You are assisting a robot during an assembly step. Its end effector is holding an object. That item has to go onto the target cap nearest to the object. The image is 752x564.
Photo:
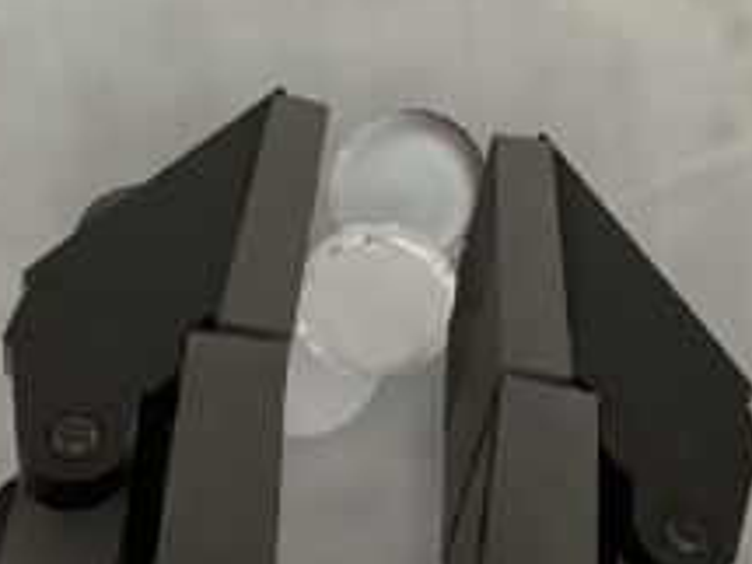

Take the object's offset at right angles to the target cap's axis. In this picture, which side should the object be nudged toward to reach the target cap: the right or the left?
It should be nudged toward the right.
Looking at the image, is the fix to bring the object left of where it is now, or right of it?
The fix is to bring it right.
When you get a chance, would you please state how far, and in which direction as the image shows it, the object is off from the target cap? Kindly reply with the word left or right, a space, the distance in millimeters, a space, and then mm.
left 4.1 mm
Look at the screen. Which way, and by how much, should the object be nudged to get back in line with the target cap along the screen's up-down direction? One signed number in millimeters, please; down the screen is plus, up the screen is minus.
-12.3 mm
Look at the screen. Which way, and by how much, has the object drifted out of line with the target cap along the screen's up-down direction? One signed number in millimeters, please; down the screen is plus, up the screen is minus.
+12.3 mm
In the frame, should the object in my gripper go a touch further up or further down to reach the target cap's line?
up
